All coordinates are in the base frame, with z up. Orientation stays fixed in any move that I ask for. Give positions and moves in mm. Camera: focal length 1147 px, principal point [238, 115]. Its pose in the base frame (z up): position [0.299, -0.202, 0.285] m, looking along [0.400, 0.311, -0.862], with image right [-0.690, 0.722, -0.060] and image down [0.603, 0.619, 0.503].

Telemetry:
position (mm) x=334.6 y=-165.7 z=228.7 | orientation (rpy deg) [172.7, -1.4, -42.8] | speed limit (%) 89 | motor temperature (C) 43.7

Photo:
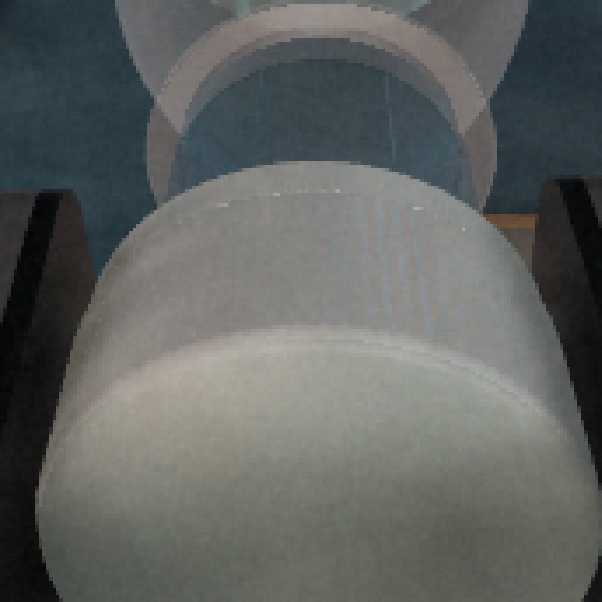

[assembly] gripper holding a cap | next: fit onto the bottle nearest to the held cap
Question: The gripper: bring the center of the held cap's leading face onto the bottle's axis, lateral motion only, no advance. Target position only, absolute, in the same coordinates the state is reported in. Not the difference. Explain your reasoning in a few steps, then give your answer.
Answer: Now at x=334.6 y=-165.7 z=228.7
Move by x=1.7 y=2.4 z=0.0
x: 334.6 + 1.7 = 336.3
y: -165.7 + 2.4 = -163.3
z: 228.7 + 0.0 = 228.7
Answer: x=336.3 y=-163.3 z=228.7
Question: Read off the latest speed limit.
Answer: 89%
